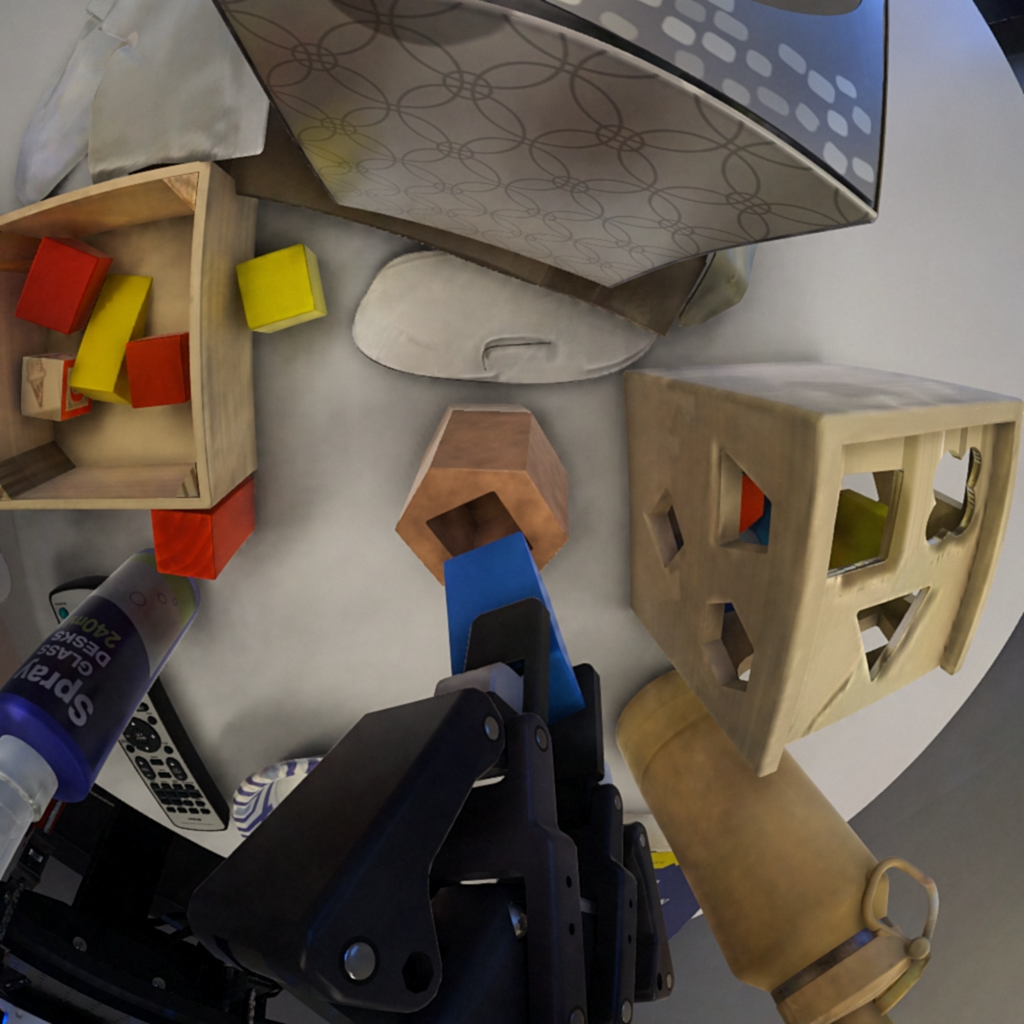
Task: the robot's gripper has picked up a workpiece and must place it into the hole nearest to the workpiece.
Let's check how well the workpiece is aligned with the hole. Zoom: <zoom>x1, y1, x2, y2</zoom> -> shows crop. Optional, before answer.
<zoom>350, 430, 620, 700</zoom>
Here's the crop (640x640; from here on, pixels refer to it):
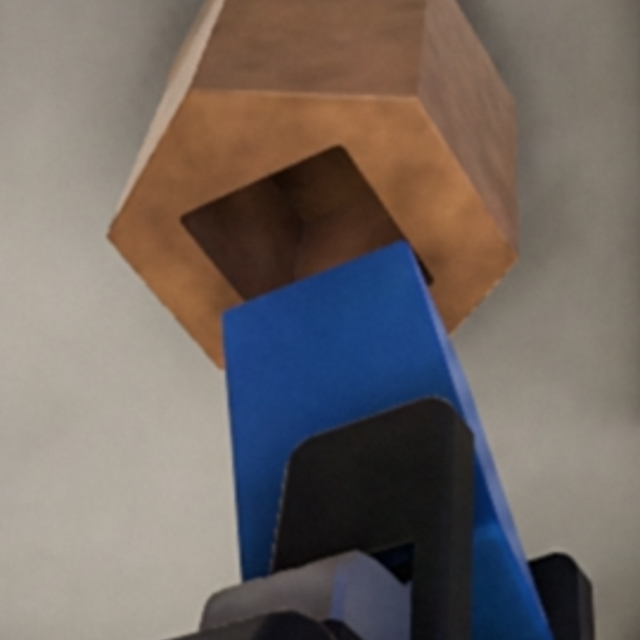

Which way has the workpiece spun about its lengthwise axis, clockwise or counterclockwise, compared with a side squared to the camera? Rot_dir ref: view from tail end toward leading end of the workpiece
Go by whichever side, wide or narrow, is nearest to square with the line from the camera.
Counterclockwise

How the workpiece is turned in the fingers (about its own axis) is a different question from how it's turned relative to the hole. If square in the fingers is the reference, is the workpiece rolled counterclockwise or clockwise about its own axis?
Clockwise

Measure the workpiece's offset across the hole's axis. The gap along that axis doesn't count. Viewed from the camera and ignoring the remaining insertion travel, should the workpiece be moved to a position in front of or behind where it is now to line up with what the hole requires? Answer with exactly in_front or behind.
in_front

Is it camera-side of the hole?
No.

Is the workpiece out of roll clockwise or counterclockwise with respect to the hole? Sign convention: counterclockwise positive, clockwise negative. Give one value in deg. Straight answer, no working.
-9.7

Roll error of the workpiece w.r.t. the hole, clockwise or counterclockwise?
Clockwise

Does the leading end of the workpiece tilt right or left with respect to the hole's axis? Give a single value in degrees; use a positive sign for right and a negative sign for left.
-11.2

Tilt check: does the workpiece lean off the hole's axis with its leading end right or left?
Left

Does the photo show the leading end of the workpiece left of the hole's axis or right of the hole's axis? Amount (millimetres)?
8.6 mm right

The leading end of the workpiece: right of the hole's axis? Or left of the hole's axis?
Right

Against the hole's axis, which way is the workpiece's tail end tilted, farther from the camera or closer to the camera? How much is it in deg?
9.0° closer
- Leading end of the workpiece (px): (346, 346)
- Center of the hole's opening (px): (307, 250)
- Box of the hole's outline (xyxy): [174, 142, 438, 343]
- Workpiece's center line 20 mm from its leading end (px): (363, 430)
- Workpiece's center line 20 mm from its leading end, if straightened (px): (332, 443)
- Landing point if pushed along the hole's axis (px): (356, 279)
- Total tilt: 14.3°
